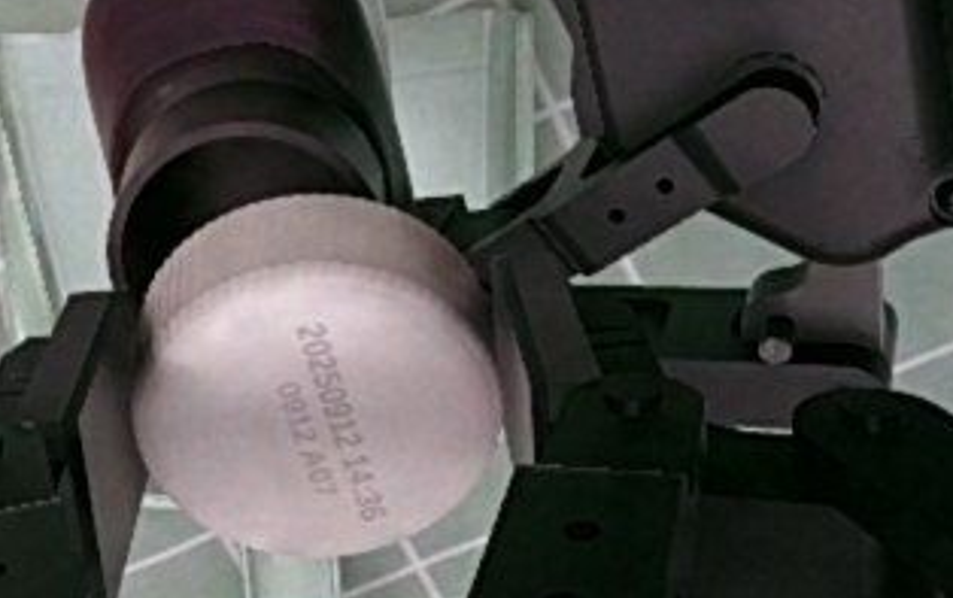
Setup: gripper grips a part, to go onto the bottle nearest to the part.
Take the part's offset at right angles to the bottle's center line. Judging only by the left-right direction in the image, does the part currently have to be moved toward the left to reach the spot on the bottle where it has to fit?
Yes
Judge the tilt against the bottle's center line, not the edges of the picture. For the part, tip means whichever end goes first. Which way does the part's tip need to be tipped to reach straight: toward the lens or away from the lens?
Away from the lens, by 10.7°.
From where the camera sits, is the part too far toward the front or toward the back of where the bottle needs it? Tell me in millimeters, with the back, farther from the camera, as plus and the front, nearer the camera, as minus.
+5.7 mm
